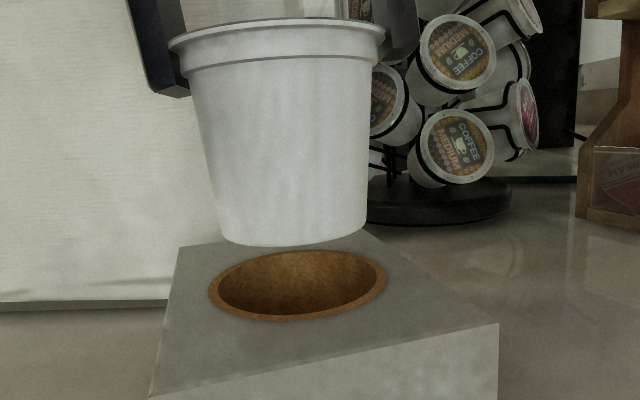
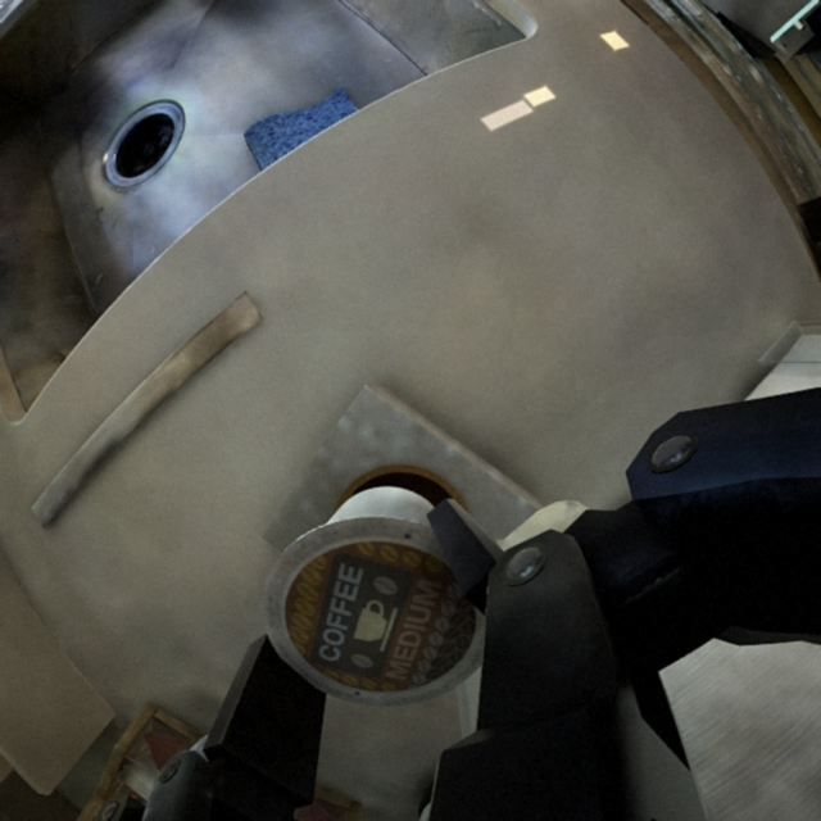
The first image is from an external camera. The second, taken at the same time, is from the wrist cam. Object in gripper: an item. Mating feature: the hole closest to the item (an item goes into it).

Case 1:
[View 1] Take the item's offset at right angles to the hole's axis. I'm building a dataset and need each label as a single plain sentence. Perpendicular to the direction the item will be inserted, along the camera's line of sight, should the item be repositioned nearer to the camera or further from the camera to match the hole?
It should be repositioned further from the camera.
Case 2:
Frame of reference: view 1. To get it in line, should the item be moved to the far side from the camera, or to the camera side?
To the far side from the camera, 4.5 mm.
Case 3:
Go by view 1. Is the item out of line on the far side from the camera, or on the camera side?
On the camera side, 4.5 mm.
